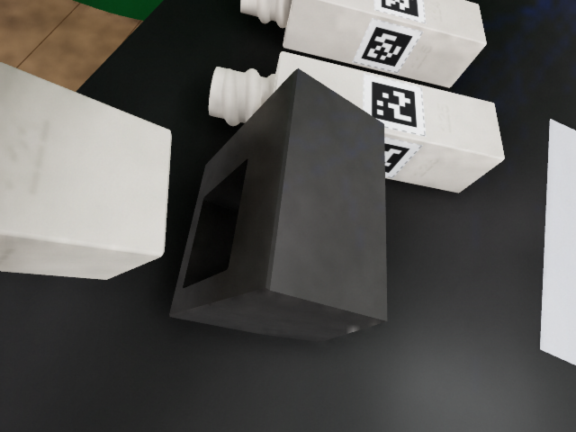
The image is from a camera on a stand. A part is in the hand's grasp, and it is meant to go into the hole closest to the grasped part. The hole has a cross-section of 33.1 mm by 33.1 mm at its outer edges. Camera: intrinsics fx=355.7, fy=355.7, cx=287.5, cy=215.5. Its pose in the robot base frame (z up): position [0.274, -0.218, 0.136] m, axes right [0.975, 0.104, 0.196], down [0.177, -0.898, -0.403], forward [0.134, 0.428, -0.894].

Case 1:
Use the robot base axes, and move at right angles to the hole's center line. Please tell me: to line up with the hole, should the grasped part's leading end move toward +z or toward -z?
-z

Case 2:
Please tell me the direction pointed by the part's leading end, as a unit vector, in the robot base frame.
[0.81, 0.18, -0.56]

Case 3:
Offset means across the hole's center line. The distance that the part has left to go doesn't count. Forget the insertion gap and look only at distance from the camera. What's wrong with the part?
Too close to the camera.

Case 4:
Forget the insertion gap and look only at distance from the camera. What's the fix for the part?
Move it away from the camera.

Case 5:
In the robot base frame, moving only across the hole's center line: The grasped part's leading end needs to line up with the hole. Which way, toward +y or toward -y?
+y

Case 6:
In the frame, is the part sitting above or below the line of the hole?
Below

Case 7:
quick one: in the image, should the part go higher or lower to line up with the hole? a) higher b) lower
a

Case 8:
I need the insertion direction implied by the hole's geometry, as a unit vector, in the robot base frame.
[0.92, 0.00, -0.39]

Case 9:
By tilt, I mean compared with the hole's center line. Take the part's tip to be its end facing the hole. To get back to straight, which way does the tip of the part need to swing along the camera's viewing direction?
Toward the camera

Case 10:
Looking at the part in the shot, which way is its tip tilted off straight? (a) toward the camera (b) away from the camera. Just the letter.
b

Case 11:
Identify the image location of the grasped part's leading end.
[139, 209]

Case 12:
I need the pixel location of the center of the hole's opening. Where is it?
[213, 226]

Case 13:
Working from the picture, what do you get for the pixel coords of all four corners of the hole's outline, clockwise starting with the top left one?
[203, 197], [248, 157], [227, 269], [182, 288]

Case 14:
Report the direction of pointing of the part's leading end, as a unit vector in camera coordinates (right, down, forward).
[0.70, 0.21, 0.69]

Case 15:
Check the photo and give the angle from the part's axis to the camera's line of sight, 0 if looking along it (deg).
69 deg

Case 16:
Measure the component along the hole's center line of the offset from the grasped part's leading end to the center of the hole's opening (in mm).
22 mm

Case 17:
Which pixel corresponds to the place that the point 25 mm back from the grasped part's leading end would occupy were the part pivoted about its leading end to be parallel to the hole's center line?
[24, 171]

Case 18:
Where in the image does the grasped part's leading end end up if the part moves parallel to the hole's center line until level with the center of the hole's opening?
[218, 234]

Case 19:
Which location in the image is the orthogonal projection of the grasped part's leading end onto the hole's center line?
[138, 201]
